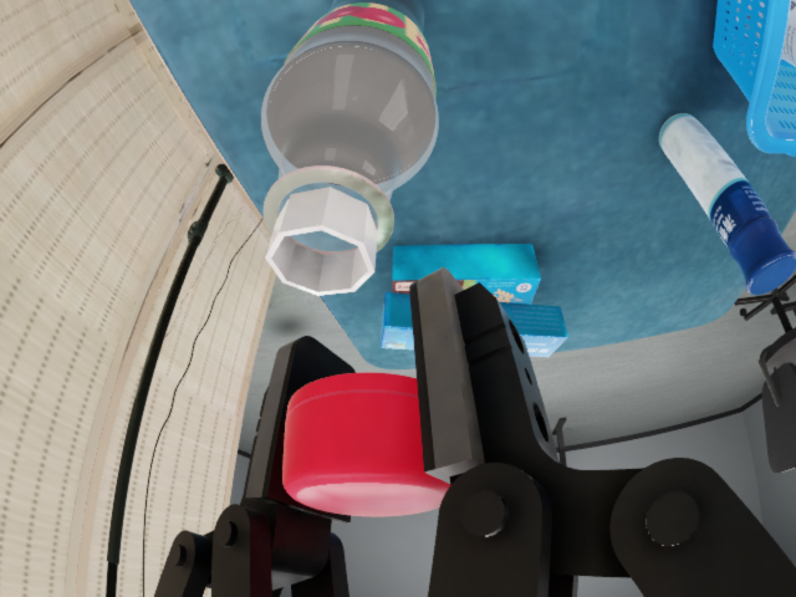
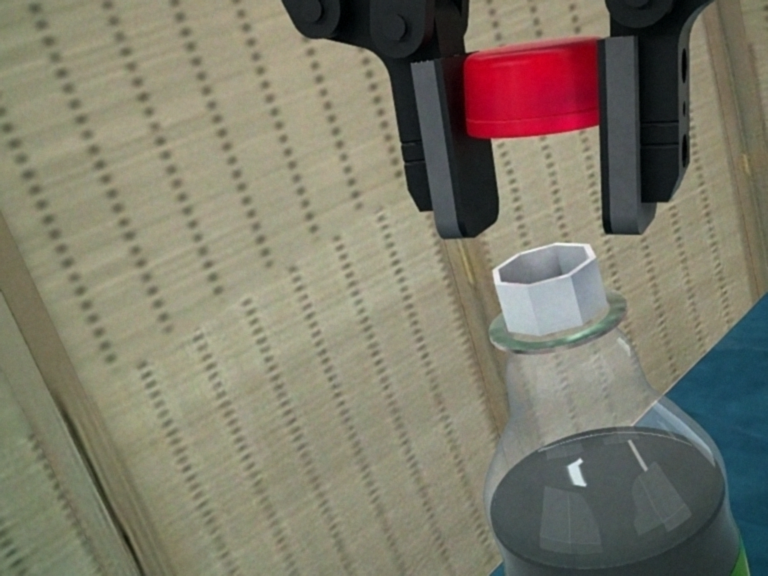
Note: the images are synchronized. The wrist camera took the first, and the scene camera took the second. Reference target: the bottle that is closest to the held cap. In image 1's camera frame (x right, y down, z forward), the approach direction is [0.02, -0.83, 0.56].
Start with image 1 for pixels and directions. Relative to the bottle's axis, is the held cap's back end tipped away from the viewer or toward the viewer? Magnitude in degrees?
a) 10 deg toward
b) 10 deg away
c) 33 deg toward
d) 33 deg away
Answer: a

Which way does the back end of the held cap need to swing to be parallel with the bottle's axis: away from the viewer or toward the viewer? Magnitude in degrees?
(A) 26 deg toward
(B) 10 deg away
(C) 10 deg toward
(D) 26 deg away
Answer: B
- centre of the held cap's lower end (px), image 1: [372, 416]
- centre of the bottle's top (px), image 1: [319, 264]
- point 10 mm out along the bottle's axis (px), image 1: [312, 301]
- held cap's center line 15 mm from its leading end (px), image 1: [371, 496]
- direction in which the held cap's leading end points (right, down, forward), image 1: [-0.02, -0.72, 0.69]
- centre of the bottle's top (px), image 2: [542, 263]
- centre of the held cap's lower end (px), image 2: [541, 124]
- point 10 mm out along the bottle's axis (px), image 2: [532, 224]
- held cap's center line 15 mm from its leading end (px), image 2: [535, 50]
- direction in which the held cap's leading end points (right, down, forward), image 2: [0.14, 0.95, 0.28]
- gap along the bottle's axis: 34.1 mm
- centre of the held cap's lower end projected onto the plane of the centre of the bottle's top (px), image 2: [579, 274]
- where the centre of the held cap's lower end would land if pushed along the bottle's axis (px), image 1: [380, 268]

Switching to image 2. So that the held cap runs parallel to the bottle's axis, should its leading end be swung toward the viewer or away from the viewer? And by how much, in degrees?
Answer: away, 4 deg

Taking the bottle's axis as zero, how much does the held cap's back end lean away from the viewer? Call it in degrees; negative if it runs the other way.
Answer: 4
